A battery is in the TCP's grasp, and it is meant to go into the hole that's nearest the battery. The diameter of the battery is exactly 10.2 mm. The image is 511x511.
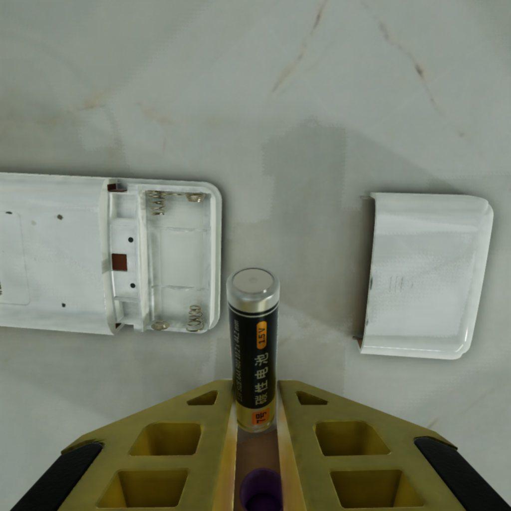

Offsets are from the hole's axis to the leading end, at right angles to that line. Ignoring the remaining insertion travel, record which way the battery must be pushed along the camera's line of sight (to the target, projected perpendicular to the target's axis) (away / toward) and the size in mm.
Toward, 8 mm
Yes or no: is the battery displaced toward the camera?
No
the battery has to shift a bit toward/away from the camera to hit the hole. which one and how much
toward, 8 mm
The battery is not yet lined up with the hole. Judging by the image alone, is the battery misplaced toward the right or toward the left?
Toward the left
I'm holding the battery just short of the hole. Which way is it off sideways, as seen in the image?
Left.
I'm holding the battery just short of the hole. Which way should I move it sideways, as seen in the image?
Right.
